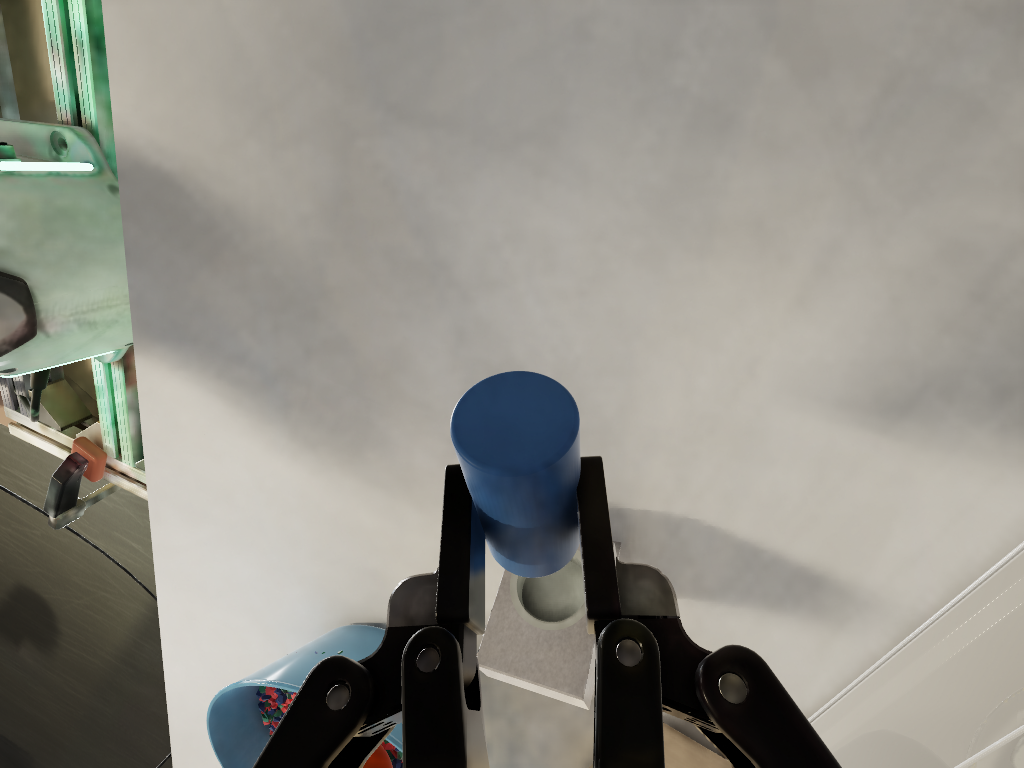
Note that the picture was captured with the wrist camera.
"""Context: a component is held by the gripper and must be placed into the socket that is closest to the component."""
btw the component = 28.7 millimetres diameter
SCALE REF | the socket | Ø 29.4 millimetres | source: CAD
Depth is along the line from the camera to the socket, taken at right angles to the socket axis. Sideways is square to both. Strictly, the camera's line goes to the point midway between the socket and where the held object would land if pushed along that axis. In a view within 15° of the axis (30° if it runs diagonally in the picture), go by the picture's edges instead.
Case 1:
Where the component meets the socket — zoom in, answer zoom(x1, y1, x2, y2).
zoom(300, 270, 710, 680)
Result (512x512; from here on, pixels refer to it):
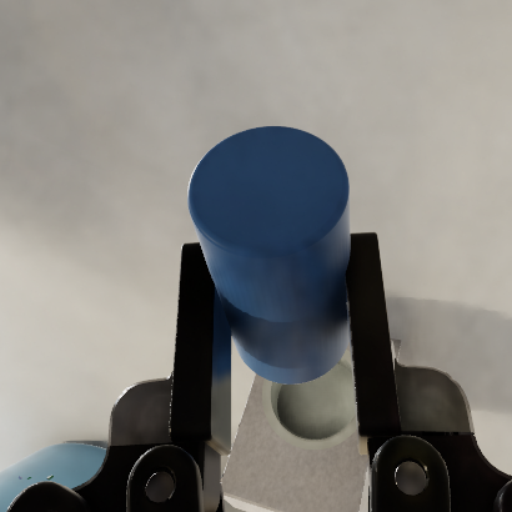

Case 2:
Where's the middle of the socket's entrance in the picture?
(314, 391)

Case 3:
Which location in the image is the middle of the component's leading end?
(291, 326)

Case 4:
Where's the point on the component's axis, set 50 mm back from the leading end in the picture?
(271, 208)

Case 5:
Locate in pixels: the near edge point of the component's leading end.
(316, 380)

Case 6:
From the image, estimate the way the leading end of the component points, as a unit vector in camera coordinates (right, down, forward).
[0.11, 0.65, 0.75]

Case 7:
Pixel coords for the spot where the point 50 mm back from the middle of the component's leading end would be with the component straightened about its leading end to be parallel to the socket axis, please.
(240, 211)

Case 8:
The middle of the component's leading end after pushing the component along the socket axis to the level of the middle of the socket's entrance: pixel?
(329, 412)

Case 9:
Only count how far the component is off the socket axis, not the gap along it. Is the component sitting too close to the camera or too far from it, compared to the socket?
Too close

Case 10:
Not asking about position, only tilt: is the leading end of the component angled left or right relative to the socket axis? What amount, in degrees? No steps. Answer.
left, 6.1 degrees

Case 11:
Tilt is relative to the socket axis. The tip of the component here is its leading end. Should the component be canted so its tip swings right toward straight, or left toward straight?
Right

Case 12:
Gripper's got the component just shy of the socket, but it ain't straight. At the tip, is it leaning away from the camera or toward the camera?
Away
